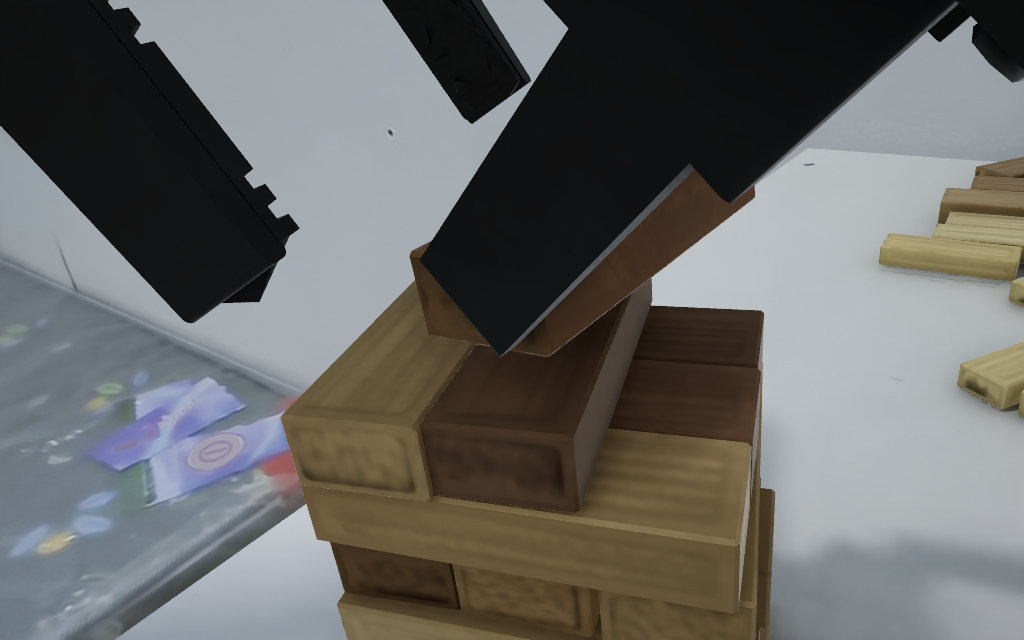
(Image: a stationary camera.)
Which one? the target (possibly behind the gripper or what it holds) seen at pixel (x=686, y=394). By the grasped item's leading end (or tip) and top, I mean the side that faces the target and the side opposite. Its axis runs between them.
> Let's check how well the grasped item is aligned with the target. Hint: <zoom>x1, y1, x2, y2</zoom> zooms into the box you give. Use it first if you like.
<zoom>390, 60, 850, 520</zoom>
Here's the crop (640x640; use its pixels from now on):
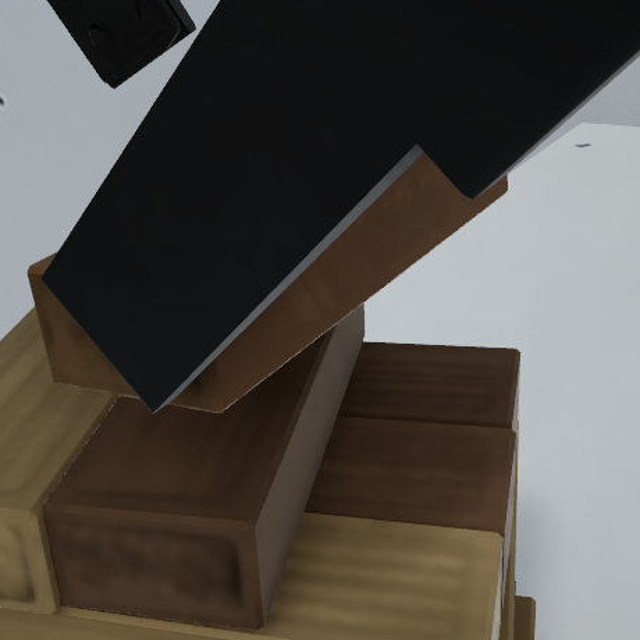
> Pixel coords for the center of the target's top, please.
(413, 465)
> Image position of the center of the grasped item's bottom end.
(308, 277)
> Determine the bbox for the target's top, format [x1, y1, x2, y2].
[301, 412, 515, 530]
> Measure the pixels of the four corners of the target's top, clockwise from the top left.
(337, 412), (515, 424), (506, 530), (301, 510)
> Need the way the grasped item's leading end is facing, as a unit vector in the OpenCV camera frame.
[0.18, 0.90, 0.39]
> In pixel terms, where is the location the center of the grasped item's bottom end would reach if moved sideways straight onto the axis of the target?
(411, 298)
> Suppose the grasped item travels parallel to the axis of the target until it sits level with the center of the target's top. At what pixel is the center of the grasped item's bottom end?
(318, 436)
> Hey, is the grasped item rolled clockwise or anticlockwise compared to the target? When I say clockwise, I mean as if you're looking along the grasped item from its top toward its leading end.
Clockwise
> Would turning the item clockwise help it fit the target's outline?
No.
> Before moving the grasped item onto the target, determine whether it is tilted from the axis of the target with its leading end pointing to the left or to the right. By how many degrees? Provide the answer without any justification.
Right, 4°
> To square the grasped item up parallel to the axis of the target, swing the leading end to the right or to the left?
Left
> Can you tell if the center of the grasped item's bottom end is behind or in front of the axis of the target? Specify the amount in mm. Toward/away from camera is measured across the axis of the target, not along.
Behind, 7.2 mm
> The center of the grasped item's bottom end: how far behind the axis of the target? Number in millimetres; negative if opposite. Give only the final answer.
7.2
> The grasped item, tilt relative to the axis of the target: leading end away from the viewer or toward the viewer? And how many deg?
Toward, 3°
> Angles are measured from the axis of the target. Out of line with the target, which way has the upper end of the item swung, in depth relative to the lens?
Away from the lens
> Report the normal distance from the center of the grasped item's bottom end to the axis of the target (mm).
13.5 mm
